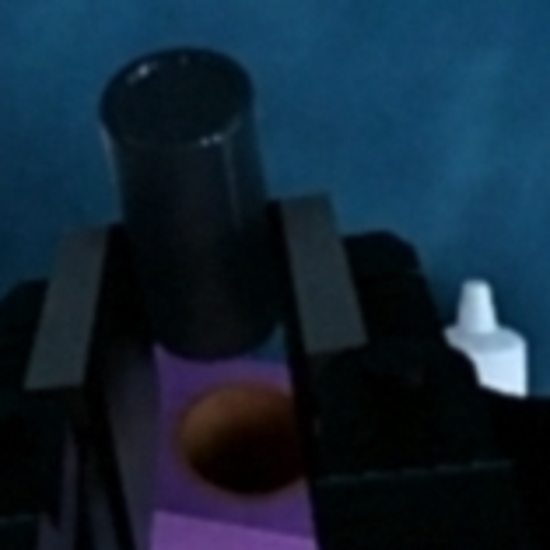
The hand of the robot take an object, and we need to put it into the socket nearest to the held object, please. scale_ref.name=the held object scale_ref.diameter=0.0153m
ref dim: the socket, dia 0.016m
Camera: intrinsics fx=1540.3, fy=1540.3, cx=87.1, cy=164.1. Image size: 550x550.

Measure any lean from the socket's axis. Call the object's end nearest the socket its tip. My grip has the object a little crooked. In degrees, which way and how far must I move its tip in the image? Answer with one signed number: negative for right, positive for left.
6°
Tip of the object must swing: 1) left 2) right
1
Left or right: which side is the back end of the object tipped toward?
Left
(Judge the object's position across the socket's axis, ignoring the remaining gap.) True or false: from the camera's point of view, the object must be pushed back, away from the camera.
False
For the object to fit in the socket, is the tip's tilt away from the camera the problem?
Yes
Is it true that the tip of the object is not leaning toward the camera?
Yes
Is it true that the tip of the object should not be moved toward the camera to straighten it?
No
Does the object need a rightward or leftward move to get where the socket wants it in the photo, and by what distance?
Rightward, 4.1 mm
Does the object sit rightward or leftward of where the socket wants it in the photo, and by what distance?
Leftward, 4.1 mm
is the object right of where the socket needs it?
no
